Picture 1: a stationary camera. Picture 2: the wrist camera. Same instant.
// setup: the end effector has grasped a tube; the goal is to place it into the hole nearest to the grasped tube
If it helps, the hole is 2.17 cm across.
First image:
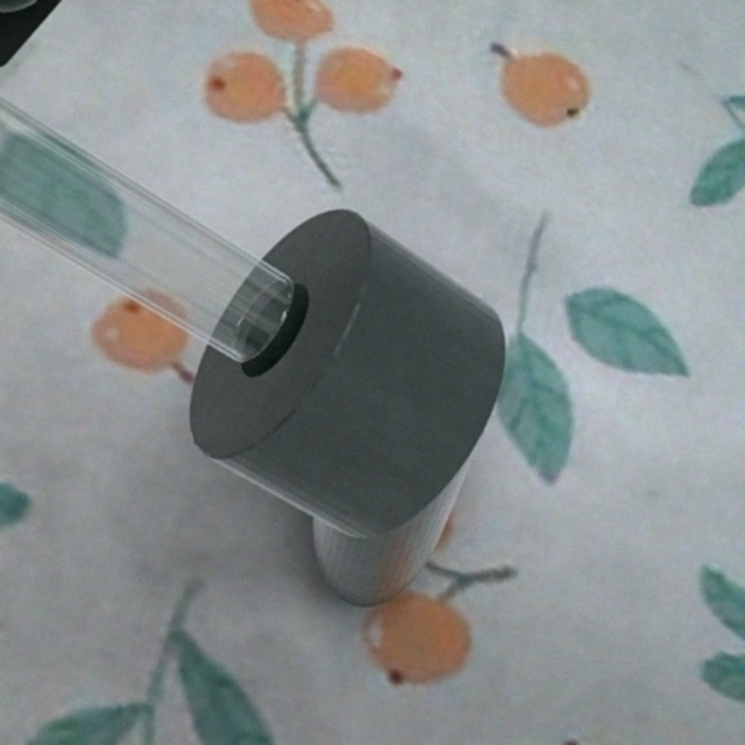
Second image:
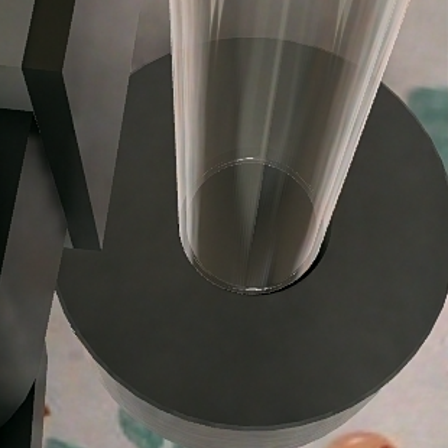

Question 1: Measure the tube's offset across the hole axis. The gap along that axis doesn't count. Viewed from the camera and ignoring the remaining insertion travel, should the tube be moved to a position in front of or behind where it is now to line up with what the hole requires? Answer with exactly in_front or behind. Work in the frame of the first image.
behind
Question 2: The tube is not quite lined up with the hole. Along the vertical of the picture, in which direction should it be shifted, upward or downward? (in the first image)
Downward
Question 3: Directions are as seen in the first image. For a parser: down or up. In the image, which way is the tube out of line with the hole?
up
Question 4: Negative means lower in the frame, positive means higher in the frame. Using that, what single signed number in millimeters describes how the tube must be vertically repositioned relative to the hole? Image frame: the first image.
-0.6 mm
